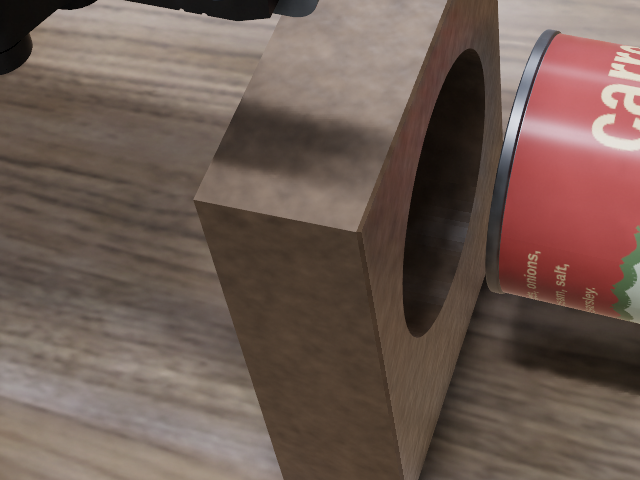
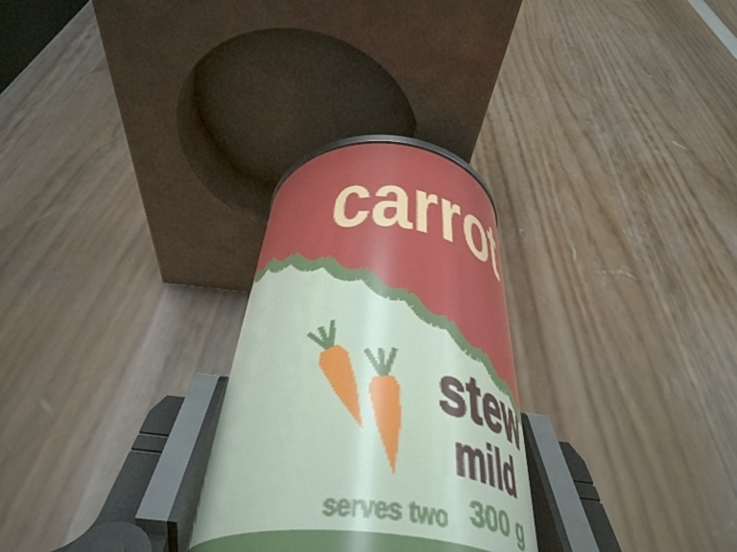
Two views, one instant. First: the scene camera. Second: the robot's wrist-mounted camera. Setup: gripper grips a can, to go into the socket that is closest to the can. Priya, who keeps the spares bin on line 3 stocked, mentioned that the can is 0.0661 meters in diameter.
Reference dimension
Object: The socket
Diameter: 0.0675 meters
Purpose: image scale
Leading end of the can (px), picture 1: [520, 161]
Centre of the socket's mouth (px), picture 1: [446, 194]
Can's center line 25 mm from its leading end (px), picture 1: [621, 182]
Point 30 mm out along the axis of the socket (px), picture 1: [575, 218]
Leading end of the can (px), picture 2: [382, 227]
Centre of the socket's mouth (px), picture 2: [298, 147]
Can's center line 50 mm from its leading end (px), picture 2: [373, 377]
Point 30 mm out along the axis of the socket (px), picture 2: [283, 220]
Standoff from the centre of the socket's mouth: 11 mm
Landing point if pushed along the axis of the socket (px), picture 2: [383, 203]
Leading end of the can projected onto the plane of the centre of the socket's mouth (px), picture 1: [479, 154]

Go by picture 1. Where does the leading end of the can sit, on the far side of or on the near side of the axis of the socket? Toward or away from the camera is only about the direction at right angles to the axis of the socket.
Far side

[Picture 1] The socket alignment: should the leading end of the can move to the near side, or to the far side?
Near side

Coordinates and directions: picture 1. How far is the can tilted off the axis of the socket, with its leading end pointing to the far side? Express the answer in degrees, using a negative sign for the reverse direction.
-1

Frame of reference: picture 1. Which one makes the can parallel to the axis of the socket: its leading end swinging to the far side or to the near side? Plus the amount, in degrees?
Far side, 1°

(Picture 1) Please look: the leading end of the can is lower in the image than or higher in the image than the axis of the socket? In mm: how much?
Higher, 11 mm

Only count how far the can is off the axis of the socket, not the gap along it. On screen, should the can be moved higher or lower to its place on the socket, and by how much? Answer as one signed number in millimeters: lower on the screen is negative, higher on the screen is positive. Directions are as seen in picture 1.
-11 mm

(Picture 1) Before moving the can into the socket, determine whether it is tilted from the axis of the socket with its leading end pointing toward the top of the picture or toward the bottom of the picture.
Up

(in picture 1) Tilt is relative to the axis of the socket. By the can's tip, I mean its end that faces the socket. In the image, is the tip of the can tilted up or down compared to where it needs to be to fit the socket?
up
